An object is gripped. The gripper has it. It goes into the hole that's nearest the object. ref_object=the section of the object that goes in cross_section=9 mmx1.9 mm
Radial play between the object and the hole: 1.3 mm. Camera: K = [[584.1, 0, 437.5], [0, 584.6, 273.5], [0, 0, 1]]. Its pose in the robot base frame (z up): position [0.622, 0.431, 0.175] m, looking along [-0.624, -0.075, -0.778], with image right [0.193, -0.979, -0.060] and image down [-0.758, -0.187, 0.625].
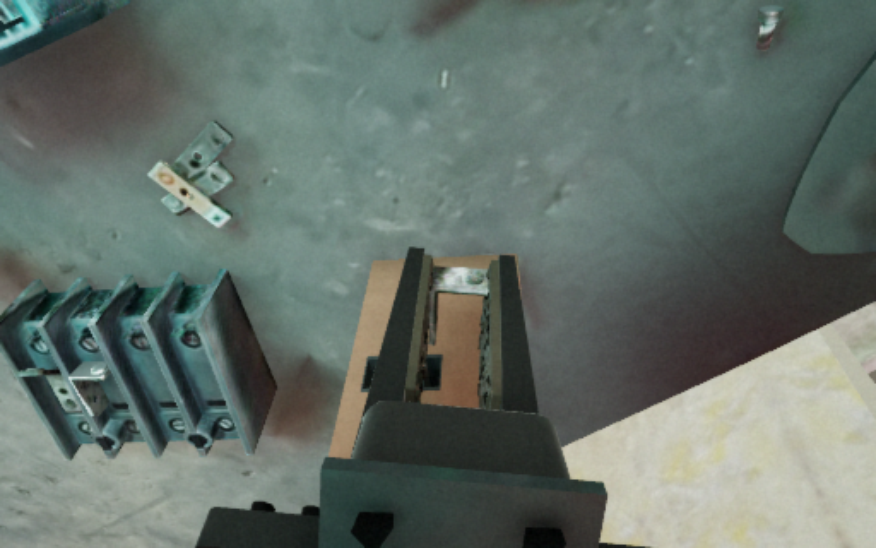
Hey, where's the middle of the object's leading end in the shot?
[433, 337]

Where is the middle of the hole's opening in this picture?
[432, 371]

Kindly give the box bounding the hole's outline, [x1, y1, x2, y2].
[423, 357, 440, 387]

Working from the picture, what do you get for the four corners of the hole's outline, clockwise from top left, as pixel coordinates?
[426, 357], [440, 357], [438, 386], [423, 387]

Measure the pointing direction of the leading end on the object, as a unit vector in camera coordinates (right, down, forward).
[-0.03, 0.79, 0.61]

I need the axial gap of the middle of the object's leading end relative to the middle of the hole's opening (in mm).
14.3 mm

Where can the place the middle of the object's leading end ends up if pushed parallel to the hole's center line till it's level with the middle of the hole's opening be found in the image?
[437, 371]

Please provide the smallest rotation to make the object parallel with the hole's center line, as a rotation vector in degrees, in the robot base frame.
[0, -1, 7]

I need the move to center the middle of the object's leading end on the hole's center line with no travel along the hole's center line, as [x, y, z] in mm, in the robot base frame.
[-0.5, 1.6, -0.1]

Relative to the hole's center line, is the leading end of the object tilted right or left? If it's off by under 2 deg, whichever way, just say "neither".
left

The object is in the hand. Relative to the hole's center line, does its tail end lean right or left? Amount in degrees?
right, 7 deg

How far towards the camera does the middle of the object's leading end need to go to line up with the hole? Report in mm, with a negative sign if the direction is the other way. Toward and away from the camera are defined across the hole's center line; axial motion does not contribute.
-0.4

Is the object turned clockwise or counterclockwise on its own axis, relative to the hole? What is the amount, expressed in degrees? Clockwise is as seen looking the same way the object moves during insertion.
clockwise, 1 deg
